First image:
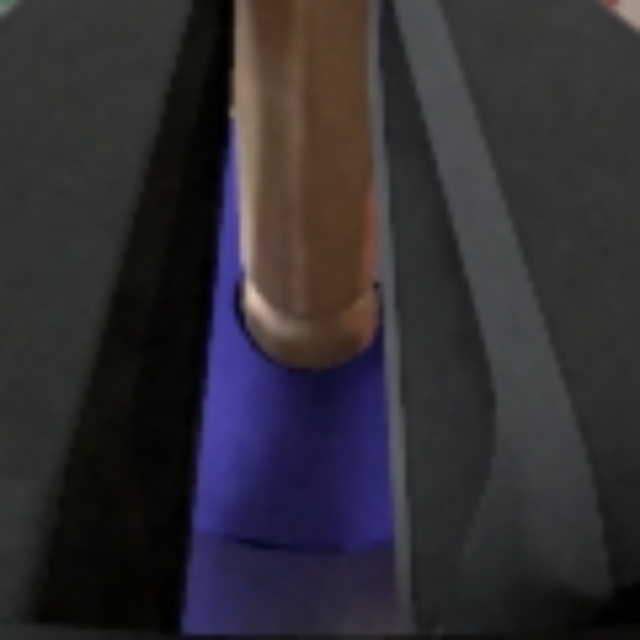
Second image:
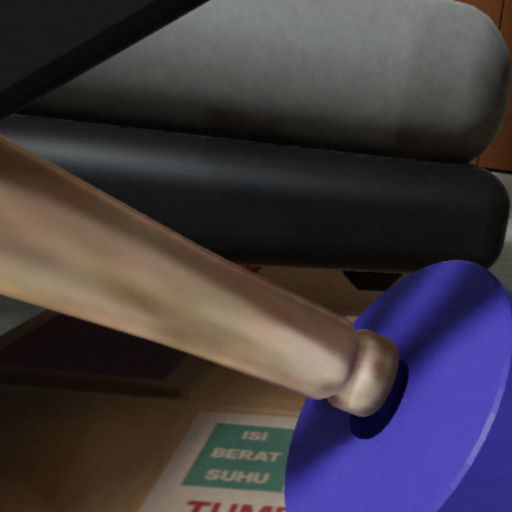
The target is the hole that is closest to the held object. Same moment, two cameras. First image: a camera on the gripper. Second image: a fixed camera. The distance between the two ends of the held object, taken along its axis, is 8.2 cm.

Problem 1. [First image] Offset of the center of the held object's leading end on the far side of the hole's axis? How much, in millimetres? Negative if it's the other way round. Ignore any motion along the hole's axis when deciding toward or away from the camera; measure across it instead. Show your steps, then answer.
The first image: leading end at (309, 318), hole at (304, 310)
The second image: leading end at (374, 378), hole at (378, 398)
Let g be the gap along the axis, d the offset away from the first image's camera, and s the offset to the right in the first image
s ≈ 0.8 mm
In the first image it looks -0.7 mm out along the axis: 0.53 g + 0.85 d = -0.7
In the second image it looks 2.4 mm out along the axis: 0.87 g + 0.23 d + 0.44 s = 2.4
Solving: g = 3.1 mm, d = -2.7 mm
Answer: -2.7
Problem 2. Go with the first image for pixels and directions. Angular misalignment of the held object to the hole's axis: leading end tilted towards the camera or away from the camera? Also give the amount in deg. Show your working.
Leading end at (309, 318)
30 mm back along its center line: (308, 136)
If it were straight, that would be at (344, 156)
The difference has a component of 15.2 px away from the camera
At about 8.04 px/mm, that's 15.2 / 8.04 = 1.9 mm
Its tail end leans asin(1.9 / 30) = 4° that way, so its leading end points towards the camera
Answer: towards, 4°
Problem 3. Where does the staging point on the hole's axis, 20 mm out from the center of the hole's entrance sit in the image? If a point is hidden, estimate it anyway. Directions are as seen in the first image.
(324, 210)
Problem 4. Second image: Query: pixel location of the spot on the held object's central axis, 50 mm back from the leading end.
(45, 237)
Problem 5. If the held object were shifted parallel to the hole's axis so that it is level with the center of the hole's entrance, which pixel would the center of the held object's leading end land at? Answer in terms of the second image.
(386, 385)
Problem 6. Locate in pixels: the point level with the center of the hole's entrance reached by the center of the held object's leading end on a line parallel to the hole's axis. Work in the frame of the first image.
(306, 331)
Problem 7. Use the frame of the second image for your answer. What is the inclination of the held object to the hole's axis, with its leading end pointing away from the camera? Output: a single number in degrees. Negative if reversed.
+5
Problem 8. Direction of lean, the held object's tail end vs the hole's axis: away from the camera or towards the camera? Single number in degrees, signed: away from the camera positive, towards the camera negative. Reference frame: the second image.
-5
